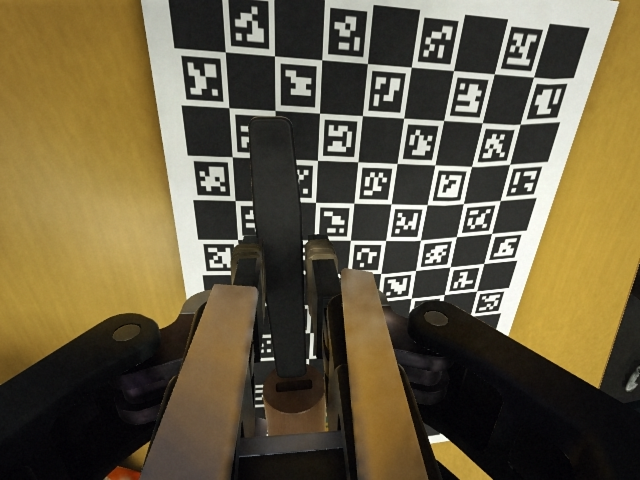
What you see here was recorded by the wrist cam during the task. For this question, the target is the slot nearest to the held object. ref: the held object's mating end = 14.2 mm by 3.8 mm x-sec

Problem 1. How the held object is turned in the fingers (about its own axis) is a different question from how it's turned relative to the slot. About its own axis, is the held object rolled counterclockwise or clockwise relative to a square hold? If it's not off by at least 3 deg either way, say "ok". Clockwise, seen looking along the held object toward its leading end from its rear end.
ok
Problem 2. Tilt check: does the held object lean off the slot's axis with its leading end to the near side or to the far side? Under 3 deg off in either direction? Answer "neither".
neither
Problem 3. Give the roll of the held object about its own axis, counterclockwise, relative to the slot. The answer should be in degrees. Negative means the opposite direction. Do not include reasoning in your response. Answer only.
0
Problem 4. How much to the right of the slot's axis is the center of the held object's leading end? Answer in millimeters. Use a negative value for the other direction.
-0.4
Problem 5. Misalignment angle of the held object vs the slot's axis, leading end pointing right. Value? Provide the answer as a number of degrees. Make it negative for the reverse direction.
+1
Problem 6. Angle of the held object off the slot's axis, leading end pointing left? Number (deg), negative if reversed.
-1
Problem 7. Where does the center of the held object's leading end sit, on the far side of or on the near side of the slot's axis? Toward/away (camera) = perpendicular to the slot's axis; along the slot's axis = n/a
Far side
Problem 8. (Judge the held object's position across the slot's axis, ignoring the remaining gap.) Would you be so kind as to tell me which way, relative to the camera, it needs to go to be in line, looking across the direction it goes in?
Toward the camera
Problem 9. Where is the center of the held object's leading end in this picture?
[292, 375]
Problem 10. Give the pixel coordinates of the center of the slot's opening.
[294, 385]
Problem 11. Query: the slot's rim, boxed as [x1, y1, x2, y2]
[275, 379, 312, 392]
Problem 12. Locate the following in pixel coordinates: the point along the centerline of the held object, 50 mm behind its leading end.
[284, 275]
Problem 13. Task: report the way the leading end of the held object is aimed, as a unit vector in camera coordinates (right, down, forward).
[0.02, 0.89, 0.46]
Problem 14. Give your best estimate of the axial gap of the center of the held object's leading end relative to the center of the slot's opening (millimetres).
3.1 mm
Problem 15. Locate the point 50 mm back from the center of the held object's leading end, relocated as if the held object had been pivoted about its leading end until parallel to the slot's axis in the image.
[285, 276]
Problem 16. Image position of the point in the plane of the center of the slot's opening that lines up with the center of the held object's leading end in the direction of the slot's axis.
[292, 380]
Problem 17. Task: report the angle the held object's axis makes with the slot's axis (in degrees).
1 deg
